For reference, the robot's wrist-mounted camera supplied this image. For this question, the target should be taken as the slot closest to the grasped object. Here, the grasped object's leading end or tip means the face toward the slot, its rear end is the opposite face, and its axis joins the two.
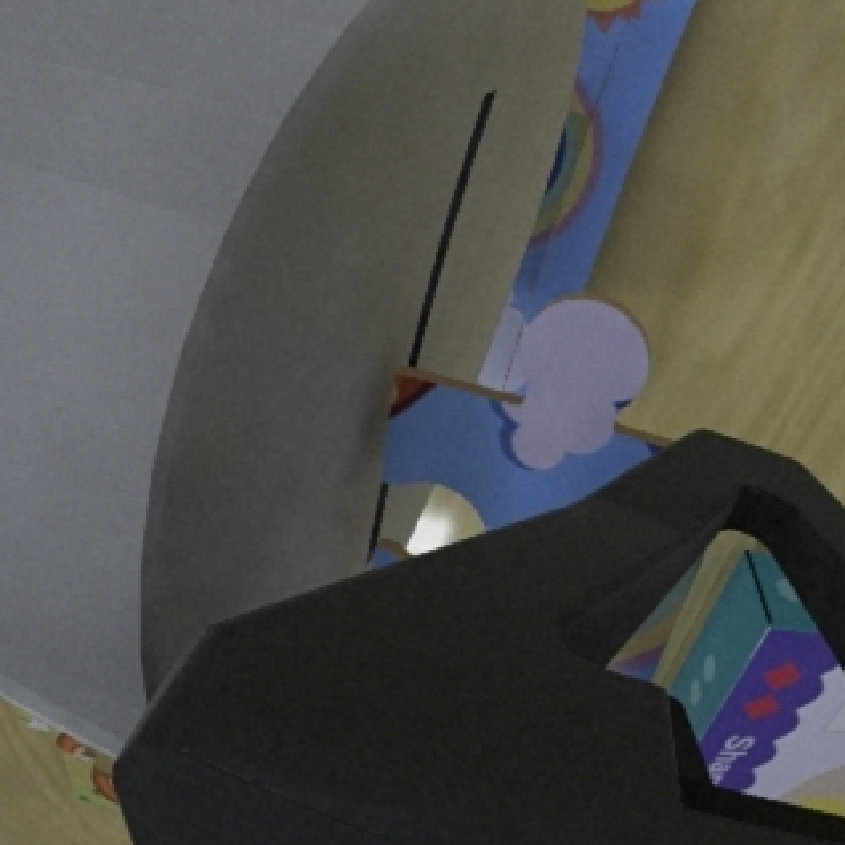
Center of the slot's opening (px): [413, 360]
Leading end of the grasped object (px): [379, 510]
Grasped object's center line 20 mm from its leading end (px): [524, 550]
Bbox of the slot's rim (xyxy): [364, 90, 496, 569]
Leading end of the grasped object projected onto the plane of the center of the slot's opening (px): [356, 501]

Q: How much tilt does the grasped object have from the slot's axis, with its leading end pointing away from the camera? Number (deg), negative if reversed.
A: 0

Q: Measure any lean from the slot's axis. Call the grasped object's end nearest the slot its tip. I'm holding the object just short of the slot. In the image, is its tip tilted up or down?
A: Down

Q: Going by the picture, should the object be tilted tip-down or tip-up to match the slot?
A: tip-up

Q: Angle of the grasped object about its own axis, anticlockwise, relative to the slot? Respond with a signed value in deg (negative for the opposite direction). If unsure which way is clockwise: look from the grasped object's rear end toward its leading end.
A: 0
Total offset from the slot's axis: 20 mm
